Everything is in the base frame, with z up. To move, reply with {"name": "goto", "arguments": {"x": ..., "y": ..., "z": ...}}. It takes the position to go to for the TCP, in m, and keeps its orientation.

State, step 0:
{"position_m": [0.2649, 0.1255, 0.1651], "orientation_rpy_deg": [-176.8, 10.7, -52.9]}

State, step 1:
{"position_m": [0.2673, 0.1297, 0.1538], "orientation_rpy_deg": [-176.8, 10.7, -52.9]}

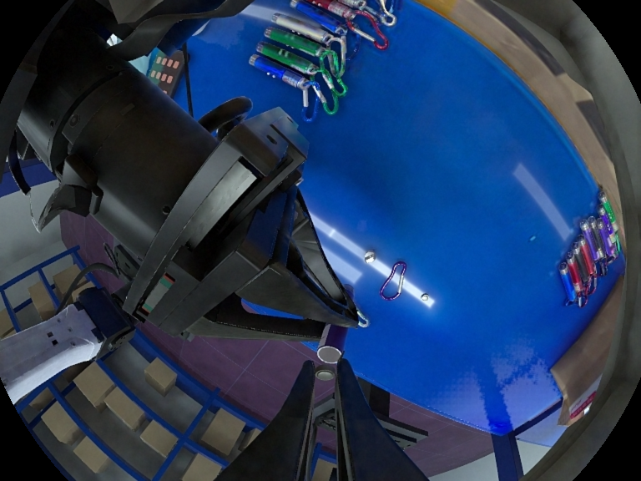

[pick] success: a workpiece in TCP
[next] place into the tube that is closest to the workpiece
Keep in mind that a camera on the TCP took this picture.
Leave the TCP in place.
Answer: {"name": "goto", "arguments": {"x": 0.2673, "y": 0.1297, "z": 0.1538}}
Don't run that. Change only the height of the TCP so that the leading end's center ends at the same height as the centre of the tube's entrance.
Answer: {"name": "goto", "arguments": {"x": 0.2673, "y": 0.1297, "z": 0.1423}}
